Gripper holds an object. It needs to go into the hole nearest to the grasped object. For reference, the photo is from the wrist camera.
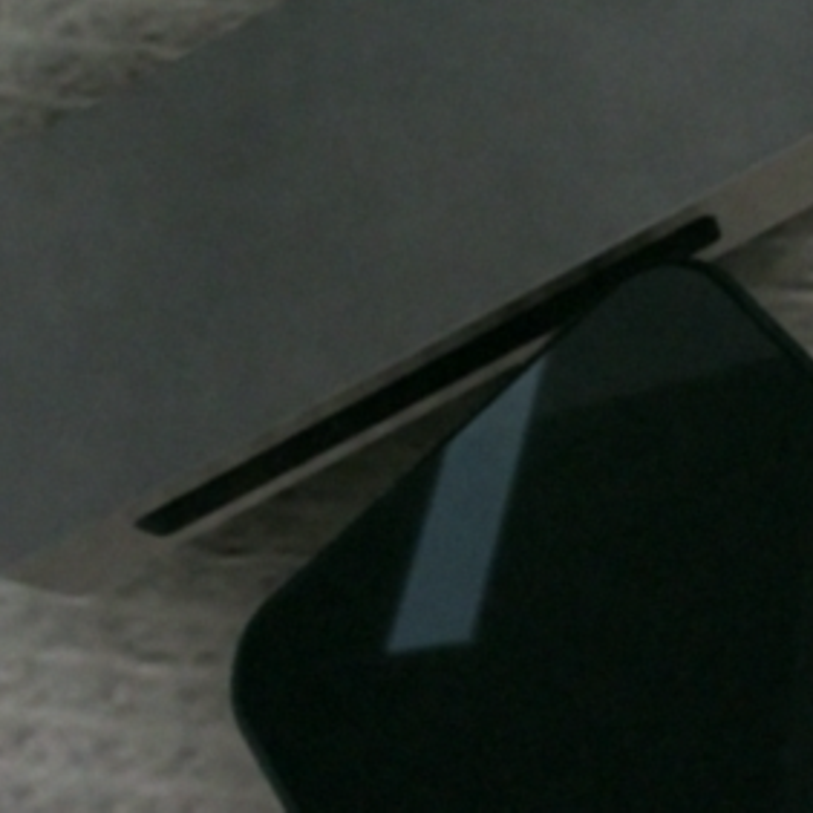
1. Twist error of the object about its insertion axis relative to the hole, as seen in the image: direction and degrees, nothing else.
counterclockwise 6°

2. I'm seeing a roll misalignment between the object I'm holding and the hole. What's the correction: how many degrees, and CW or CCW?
6° CW

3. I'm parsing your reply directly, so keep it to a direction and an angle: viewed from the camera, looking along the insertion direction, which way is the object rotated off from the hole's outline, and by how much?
counterclockwise 6°

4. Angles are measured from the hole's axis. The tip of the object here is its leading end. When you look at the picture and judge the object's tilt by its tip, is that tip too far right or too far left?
The tip is too far left.

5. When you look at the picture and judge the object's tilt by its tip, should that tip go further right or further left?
The tip should go further right.

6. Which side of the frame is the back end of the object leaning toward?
Right

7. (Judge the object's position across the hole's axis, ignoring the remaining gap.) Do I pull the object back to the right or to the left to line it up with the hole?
right

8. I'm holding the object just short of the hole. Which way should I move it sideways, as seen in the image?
Right.

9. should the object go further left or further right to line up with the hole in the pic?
further right

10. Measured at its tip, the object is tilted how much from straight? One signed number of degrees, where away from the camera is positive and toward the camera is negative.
+11°
